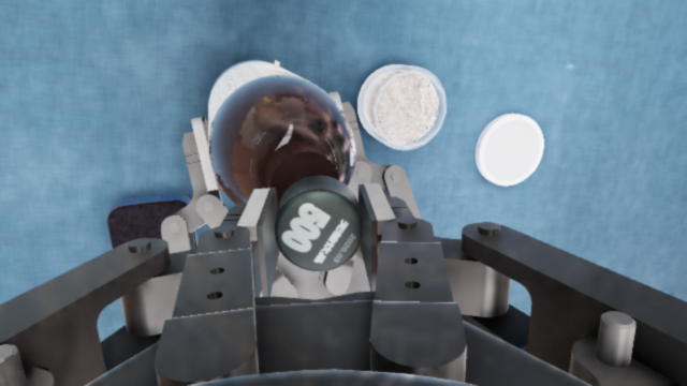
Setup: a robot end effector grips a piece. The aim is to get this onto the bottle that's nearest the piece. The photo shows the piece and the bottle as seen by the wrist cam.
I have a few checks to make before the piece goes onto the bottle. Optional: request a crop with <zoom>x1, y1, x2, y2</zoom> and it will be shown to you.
<zoom>200, 130, 390, 320</zoom>
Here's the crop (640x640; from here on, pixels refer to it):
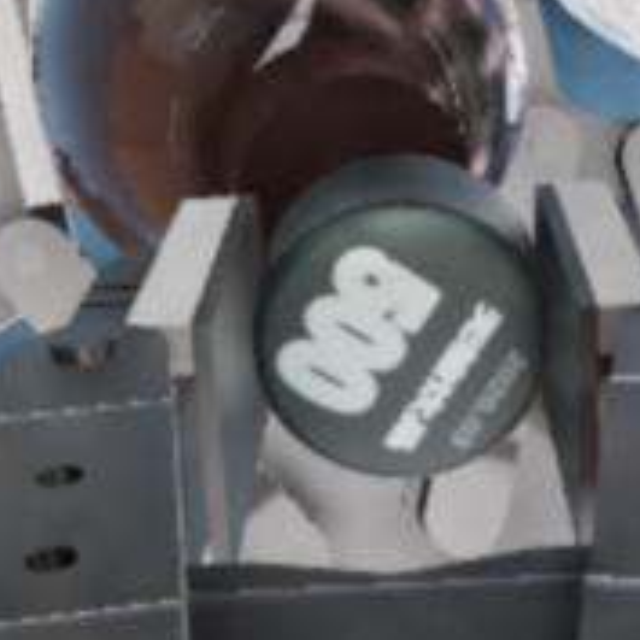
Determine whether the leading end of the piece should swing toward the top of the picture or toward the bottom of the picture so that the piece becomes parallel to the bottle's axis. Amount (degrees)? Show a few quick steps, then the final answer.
Leading end at (401, 286)
10 mm back along its center line: (402, 324)
If it were straight, that would be at (423, 321)
The difference has a component of 1.7 px toward the bottom of the picture
At about 9.74 px/mm, that's 1.7 / 9.74 = 0.2 mm
Its rear end leans asin(0.2 / 10) = 1° that way, so its leading end points toward the top of the picture
Answer: 1° down
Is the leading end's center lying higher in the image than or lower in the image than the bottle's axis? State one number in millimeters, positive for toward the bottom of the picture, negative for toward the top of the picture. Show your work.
Leading end at (401, 286), bottle at (357, 189)
Gap along the axis ≈ 5.1 mm
Pushed straight on, it lands at (391, 269)
Its miss has a component of 82.9 px toward the bottom of the picture
Scale that way ≈ 9.21 px/mm
Offset = 82.9 / 9.21 = 9.0 mm
Answer: 9.0
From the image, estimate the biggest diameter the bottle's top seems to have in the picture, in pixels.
236
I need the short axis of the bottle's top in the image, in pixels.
221
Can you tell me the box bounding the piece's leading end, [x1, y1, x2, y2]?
[263, 154, 538, 411]
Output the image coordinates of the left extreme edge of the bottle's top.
(238, 198)
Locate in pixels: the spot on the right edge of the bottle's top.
(472, 180)
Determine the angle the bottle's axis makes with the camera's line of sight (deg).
20
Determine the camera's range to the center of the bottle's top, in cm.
16.6 cm
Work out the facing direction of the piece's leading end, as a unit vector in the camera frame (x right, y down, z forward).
[-0.05, -0.32, 0.94]
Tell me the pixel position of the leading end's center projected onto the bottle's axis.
(366, 204)
